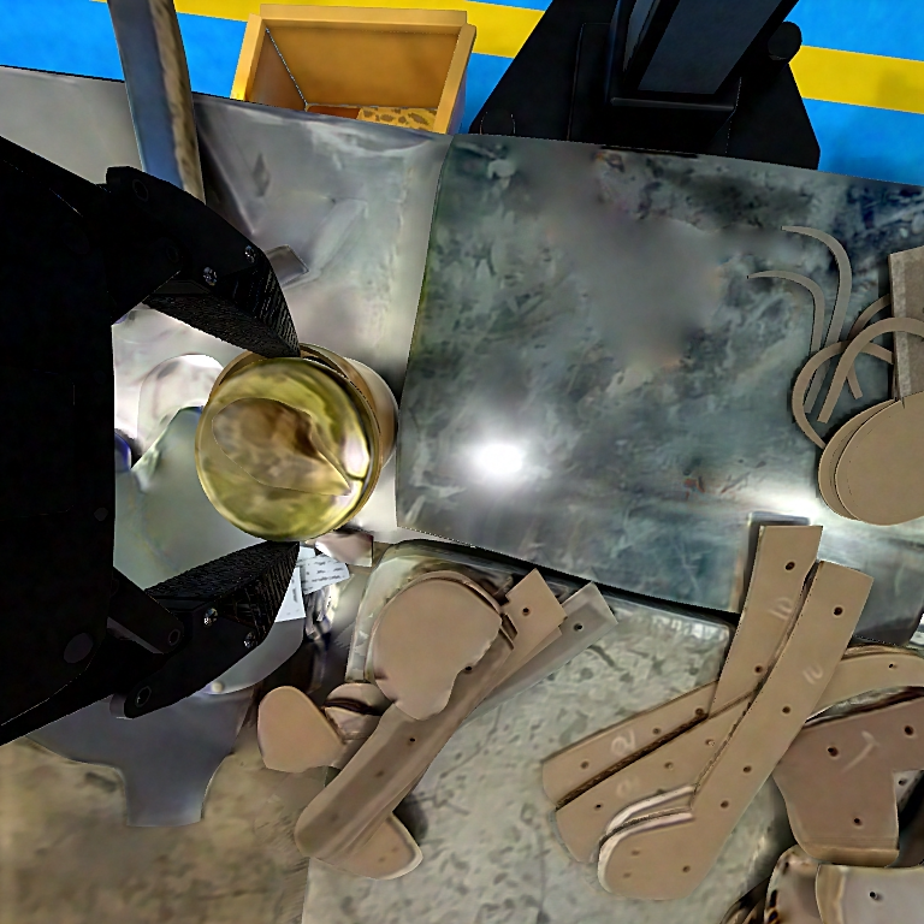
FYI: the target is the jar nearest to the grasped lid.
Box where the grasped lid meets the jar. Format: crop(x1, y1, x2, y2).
crop(90, 240, 490, 640)
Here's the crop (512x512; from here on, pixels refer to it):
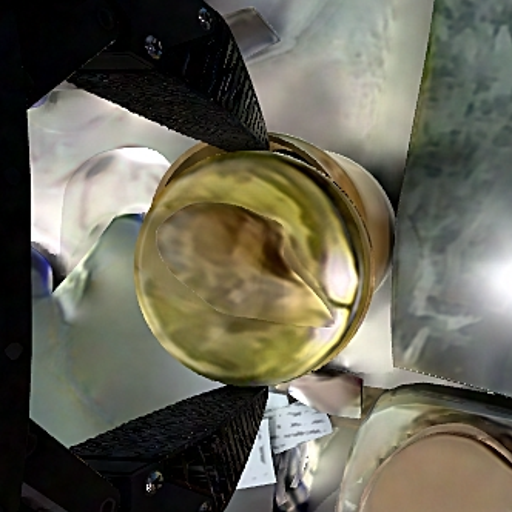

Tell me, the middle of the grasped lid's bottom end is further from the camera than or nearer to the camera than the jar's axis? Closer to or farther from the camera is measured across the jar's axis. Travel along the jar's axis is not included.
nearer

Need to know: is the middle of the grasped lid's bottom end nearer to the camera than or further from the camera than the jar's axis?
nearer

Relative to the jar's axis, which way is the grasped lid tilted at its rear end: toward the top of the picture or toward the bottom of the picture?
up

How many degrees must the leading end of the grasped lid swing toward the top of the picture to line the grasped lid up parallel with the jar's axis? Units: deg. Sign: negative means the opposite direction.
6

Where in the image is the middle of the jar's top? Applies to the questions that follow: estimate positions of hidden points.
(248, 236)

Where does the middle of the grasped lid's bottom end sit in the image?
(262, 269)

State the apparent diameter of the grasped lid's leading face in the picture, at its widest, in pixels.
229 px

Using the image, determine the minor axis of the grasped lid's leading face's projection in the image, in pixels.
223 px

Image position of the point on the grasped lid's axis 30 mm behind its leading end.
(215, 268)

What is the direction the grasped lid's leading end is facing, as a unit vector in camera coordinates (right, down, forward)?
[0.05, -0.01, 1.00]

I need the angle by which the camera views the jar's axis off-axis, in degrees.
27 degrees

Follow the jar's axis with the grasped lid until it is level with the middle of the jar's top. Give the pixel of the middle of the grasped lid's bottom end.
(272, 267)
